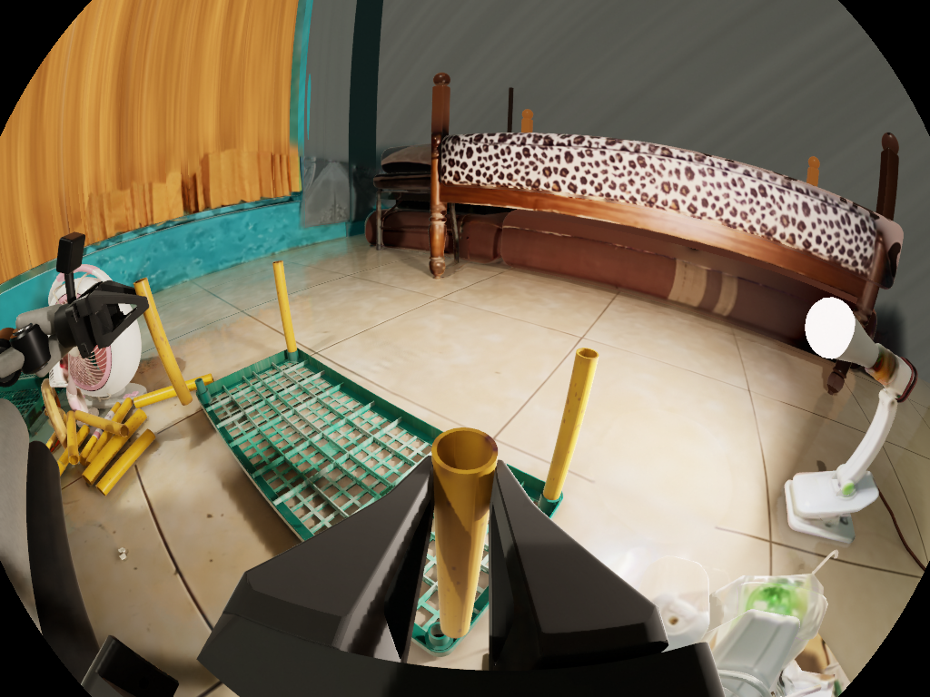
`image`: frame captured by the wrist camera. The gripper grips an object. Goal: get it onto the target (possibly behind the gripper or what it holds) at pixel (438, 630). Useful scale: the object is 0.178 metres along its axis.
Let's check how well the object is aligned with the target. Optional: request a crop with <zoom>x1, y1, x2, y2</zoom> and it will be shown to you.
<zoom>410, 597, 510, 697</zoom>
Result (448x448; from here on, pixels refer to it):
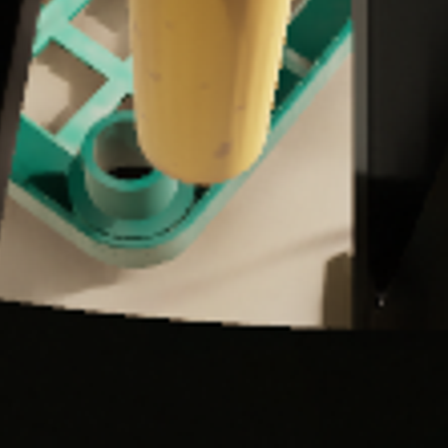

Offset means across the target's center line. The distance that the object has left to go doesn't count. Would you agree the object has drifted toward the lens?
Yes

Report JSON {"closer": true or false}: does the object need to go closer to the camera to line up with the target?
{"closer": false}

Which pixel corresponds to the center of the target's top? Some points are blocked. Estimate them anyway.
(127, 150)

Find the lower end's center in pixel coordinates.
(201, 127)

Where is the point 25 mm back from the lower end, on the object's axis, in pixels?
(204, 81)

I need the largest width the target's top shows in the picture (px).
92

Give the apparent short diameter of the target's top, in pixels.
79

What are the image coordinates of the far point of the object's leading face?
(198, 71)

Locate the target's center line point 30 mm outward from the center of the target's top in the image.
(122, 99)

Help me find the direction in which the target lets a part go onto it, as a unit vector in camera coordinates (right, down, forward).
[-0.03, 0.89, 0.46]

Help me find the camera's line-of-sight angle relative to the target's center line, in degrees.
17

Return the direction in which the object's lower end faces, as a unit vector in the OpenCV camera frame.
[-0.04, 0.88, 0.48]

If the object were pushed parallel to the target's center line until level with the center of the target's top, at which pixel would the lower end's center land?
(199, 181)

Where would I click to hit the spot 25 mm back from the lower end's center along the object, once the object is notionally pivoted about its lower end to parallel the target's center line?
(203, 78)

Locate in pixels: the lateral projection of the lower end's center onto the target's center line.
(121, 93)
